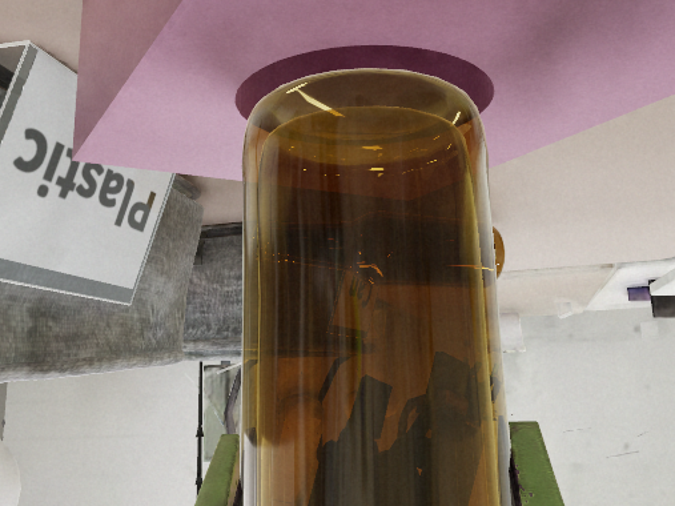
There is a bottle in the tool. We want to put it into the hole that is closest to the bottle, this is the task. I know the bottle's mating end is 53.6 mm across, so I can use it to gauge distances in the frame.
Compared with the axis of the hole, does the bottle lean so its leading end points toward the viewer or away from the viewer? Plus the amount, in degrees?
0.4 degrees away
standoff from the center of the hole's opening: 2 mm
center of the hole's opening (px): (365, 104)
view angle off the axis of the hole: 67.9 degrees
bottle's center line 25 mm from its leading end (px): (367, 218)
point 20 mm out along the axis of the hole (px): (368, 188)
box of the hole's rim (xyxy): [236, 45, 494, 145]
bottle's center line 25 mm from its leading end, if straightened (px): (368, 218)
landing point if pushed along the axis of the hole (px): (362, 99)

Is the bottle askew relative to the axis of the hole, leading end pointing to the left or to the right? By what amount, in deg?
0.2 degrees right

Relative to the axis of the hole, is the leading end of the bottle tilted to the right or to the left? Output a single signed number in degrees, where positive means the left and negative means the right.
-0.2
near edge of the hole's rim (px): (362, 45)
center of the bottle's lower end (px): (363, 110)
